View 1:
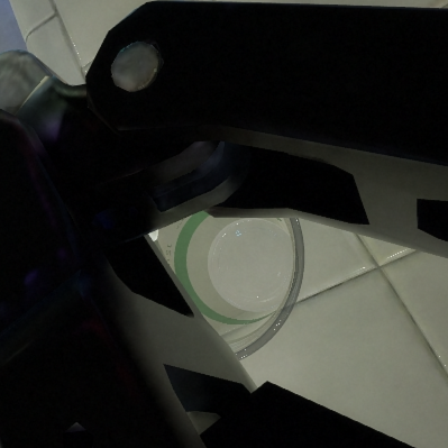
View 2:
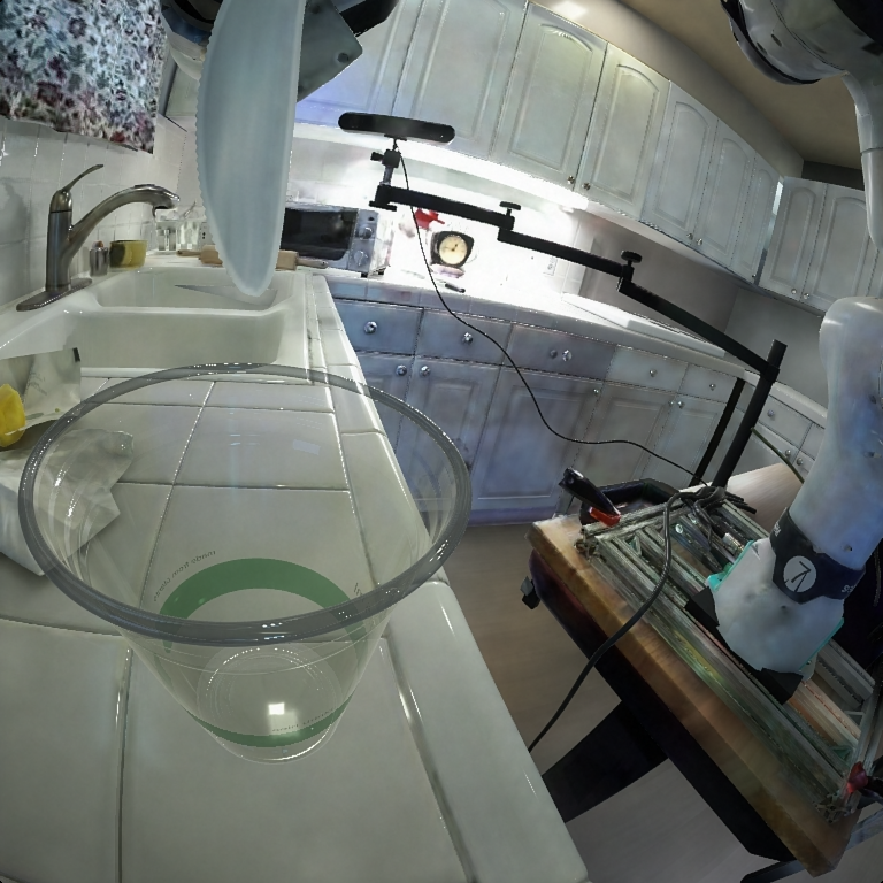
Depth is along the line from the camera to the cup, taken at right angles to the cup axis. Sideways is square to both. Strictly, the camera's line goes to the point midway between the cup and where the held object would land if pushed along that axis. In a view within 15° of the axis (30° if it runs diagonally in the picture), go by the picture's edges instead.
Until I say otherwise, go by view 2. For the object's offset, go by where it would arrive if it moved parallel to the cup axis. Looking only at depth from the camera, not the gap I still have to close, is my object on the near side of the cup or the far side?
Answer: It's on the near side.

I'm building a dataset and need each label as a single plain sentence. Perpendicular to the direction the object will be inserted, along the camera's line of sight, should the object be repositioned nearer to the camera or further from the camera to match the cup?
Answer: It should be repositioned further from the camera.

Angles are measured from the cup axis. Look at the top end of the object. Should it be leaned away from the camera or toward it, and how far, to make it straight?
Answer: Away from the camera, 3 degrees

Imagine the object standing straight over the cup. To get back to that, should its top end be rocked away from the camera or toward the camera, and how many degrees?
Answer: Away from the camera, 3 degrees.

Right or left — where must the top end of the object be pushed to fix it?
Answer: It must be pushed to the right.

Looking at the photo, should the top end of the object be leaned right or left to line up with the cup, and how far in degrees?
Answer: Right, 7°

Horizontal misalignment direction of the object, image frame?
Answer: right
